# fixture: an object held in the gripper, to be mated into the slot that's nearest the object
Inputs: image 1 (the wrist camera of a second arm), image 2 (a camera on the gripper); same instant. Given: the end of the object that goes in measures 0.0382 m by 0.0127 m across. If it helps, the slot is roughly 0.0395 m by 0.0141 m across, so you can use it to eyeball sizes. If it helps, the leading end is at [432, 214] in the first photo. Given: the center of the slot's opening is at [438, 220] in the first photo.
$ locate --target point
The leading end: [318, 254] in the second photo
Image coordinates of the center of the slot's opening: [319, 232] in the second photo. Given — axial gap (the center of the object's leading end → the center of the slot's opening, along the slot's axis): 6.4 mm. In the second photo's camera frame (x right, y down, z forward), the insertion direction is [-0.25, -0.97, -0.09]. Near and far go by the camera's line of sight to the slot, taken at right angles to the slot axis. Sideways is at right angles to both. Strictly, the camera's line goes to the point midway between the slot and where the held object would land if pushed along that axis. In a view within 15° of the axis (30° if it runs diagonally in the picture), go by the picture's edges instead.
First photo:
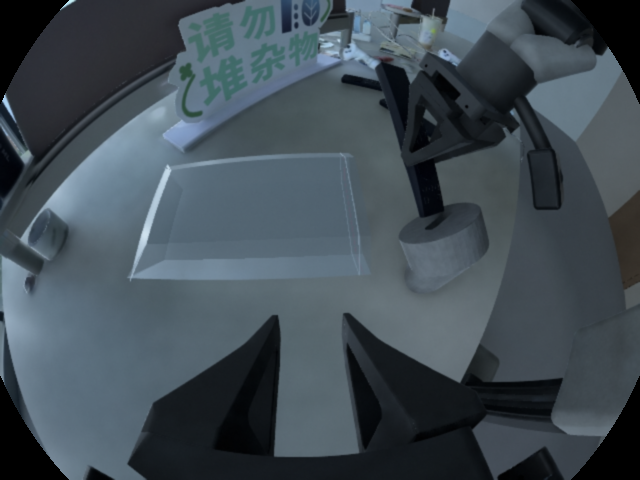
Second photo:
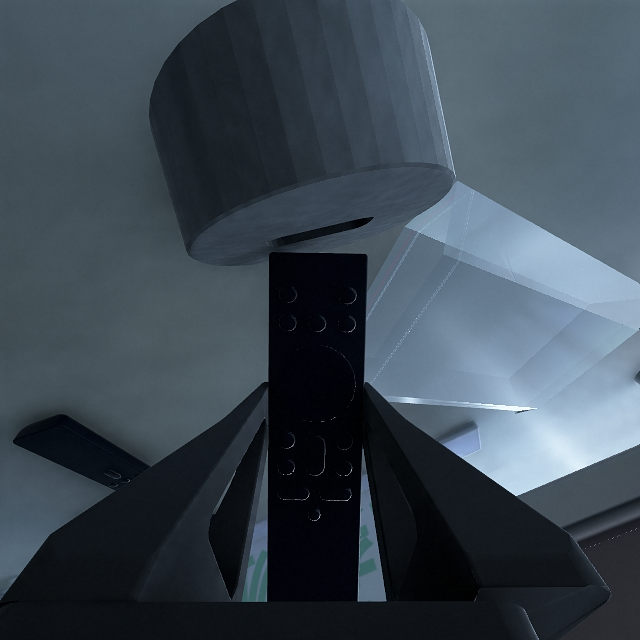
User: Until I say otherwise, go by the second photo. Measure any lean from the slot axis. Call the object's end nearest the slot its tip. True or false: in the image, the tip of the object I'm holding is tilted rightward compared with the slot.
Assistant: True
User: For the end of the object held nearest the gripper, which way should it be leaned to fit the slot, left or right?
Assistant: right
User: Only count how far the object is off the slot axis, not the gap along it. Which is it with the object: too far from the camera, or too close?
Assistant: Too far from the camera, 7.4 mm.
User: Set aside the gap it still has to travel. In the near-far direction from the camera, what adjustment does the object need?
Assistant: Move it nearer the camera.
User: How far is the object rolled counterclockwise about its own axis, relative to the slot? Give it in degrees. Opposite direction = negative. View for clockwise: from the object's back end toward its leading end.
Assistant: 6
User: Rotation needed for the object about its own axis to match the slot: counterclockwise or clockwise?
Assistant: clockwise
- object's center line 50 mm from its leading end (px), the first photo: [421, 167]
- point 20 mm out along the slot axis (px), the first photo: [432, 202]
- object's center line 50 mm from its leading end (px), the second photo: [316, 377]
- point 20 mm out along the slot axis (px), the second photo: [333, 285]
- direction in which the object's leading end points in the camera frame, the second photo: [0.02, -1.00, -0.08]
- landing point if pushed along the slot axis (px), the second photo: [314, 238]
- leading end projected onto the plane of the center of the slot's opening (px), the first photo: [434, 220]
